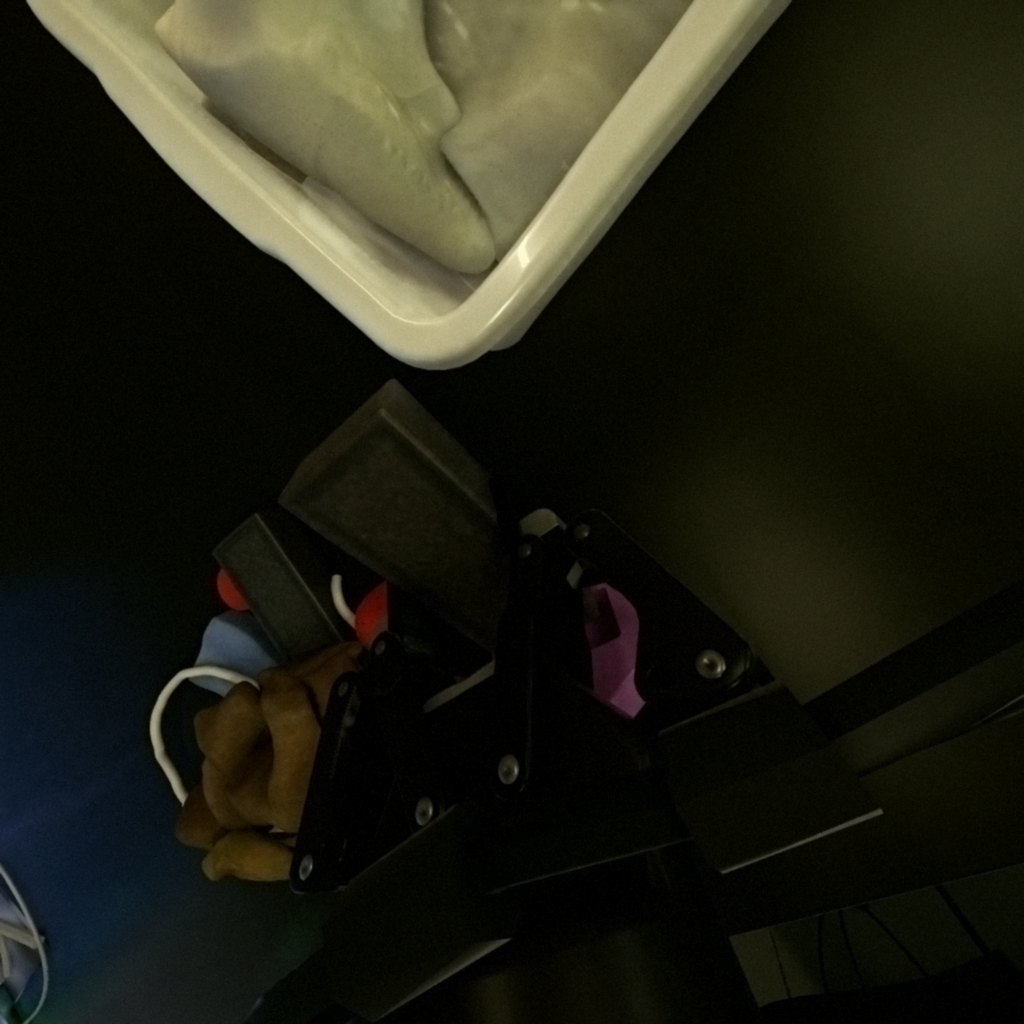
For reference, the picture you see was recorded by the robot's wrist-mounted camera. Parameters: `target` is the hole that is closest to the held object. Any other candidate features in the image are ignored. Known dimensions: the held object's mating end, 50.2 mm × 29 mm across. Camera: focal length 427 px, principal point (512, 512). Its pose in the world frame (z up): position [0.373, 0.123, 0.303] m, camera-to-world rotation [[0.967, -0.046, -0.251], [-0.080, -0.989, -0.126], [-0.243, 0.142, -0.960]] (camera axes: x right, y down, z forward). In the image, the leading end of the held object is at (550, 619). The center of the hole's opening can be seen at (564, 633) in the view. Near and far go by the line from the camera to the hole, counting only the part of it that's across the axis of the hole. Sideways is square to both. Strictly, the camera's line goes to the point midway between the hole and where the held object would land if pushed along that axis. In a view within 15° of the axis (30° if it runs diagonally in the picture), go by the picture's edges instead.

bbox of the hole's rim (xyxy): [516, 586, 621, 683]
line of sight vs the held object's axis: 47°
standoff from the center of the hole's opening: 9.4 mm

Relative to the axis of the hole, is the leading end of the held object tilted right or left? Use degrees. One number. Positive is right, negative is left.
+5

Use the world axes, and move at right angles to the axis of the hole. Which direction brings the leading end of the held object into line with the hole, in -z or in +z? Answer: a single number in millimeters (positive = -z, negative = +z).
-2.3

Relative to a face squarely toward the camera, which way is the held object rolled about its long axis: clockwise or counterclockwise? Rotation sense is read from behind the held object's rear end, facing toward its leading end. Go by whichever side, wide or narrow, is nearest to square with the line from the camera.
clockwise

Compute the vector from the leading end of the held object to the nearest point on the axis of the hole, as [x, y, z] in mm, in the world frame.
[1.9, -0.4, 2.3]

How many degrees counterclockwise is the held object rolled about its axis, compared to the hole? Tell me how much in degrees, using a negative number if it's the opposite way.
+2

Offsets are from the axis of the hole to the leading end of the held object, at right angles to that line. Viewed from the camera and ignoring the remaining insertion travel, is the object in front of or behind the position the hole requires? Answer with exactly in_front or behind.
behind

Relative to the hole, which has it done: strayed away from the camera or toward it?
away

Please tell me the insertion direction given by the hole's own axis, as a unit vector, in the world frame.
[0.40, -0.78, -0.48]

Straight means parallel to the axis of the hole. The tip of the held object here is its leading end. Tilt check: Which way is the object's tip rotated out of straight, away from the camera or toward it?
The tip is rotated 2° away from the camera.

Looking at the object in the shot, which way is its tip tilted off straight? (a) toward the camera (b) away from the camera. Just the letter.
b
